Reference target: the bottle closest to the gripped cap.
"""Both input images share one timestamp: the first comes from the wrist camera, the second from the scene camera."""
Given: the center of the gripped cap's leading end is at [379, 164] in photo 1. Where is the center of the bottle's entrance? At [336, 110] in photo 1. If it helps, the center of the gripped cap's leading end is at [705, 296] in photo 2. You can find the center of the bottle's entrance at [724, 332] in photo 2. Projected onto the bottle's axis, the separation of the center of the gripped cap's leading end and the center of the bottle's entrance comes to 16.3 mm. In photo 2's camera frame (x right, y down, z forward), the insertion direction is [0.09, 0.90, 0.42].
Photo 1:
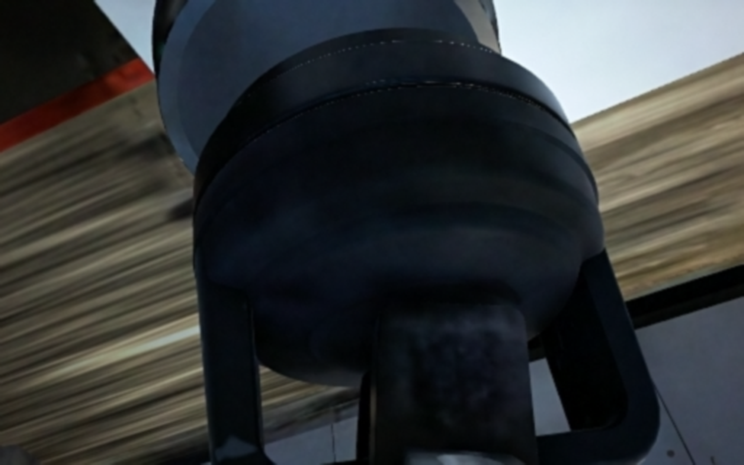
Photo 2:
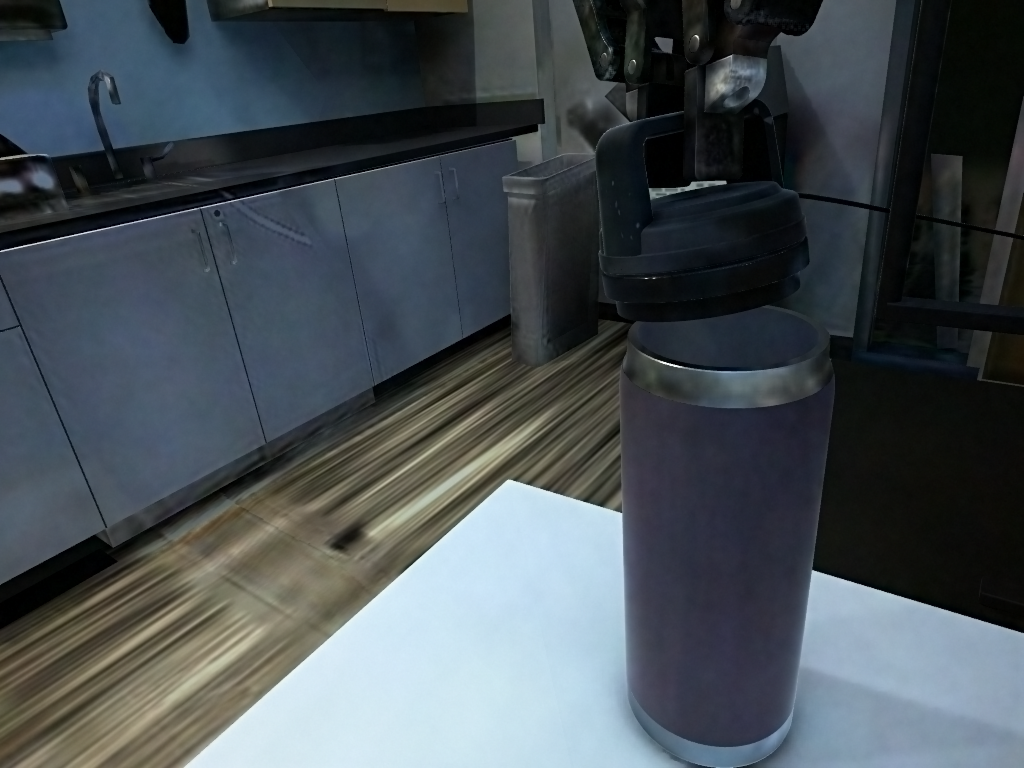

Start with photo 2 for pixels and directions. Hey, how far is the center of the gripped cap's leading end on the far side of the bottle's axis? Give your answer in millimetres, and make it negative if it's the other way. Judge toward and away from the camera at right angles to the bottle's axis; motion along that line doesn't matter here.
-3.4
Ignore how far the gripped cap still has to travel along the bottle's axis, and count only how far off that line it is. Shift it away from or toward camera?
Away
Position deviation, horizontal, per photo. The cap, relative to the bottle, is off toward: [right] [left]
Left
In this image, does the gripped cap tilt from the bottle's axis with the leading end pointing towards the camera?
Yes
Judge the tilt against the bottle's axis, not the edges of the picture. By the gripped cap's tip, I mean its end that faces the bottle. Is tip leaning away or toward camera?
toward
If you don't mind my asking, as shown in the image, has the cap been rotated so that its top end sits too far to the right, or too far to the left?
Its top end sits 9° too far to the left.
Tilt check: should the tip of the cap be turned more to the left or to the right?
left
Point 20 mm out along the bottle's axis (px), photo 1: [343, 164]
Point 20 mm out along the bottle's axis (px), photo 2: [727, 284]
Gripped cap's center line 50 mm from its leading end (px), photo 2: [688, 166]
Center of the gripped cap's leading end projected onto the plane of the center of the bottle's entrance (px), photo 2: [703, 334]
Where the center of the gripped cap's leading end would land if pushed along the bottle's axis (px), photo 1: [370, 121]
